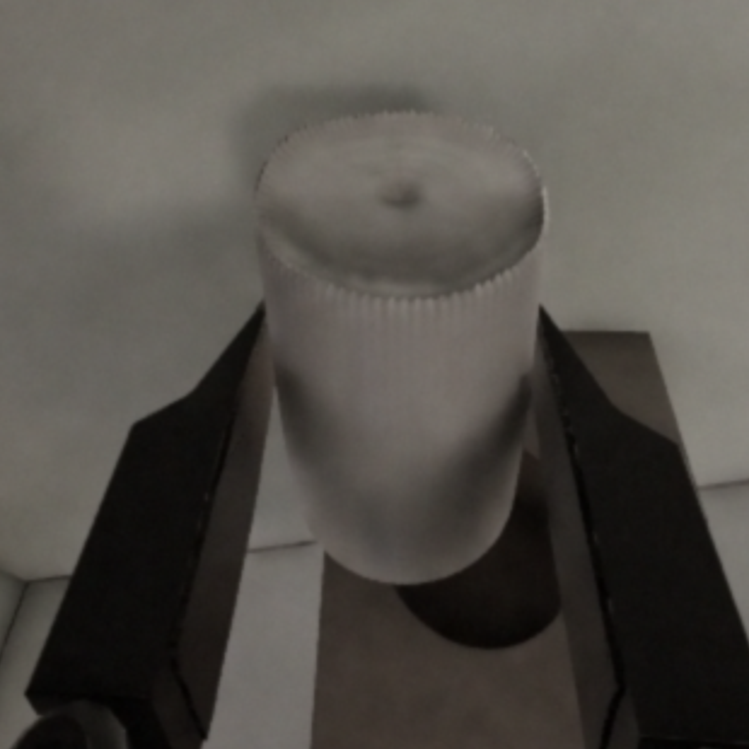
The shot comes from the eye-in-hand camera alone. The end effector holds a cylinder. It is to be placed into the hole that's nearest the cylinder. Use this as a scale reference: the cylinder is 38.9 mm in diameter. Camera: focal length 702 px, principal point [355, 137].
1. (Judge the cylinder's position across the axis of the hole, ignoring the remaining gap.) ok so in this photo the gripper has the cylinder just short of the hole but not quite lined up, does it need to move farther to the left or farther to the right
farther to the right

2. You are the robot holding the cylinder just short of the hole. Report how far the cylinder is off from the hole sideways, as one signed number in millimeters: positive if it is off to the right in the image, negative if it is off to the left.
-14 mm

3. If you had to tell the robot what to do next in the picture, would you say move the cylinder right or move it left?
I'd say move it right.

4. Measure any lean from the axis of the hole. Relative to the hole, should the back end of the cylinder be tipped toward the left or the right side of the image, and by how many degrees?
Toward the right side, 2 degrees

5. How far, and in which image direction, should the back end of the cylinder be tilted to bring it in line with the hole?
2° to the right

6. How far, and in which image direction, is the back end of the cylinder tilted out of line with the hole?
2° to the left

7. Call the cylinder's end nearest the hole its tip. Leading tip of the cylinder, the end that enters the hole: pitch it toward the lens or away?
Away

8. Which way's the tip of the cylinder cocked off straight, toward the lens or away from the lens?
Toward

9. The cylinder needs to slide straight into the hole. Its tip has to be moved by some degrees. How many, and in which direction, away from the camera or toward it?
6 degrees, away from the camera.
